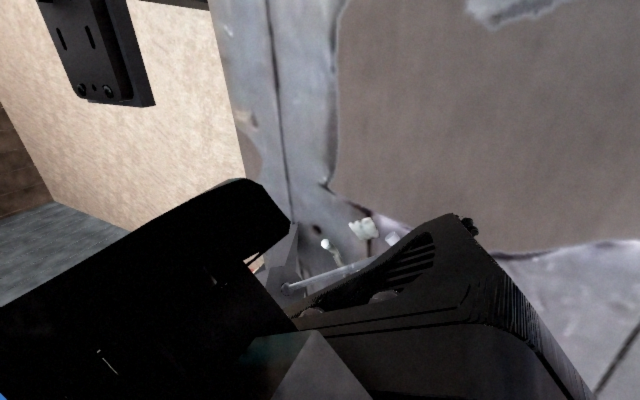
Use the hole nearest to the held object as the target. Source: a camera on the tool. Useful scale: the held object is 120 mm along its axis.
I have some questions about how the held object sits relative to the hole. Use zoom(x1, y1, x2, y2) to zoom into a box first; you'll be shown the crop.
zoom(240, 240, 340, 340)
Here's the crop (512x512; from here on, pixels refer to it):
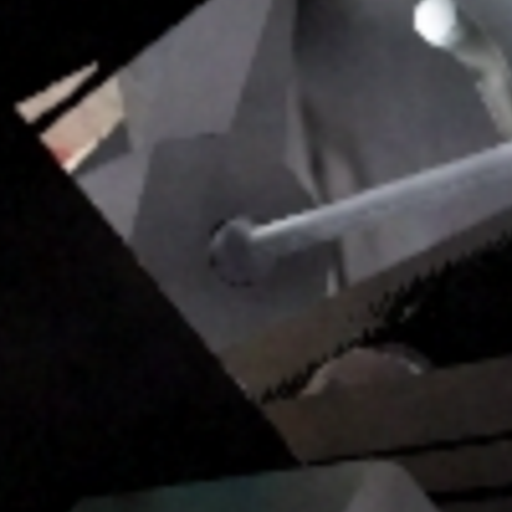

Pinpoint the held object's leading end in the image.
(236, 253)

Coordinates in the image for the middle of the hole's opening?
(235, 252)

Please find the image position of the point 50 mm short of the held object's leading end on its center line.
(497, 164)

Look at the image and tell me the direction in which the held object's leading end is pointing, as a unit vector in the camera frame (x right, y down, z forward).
[-0.61, 0.40, 0.69]

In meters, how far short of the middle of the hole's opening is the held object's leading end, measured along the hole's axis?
0.0008 m

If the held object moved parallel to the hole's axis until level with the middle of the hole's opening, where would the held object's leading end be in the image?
(232, 255)

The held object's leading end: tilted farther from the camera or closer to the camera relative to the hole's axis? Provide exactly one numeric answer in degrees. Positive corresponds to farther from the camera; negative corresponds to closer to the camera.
+6

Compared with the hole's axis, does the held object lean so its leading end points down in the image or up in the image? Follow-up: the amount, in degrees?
up, 1 deg
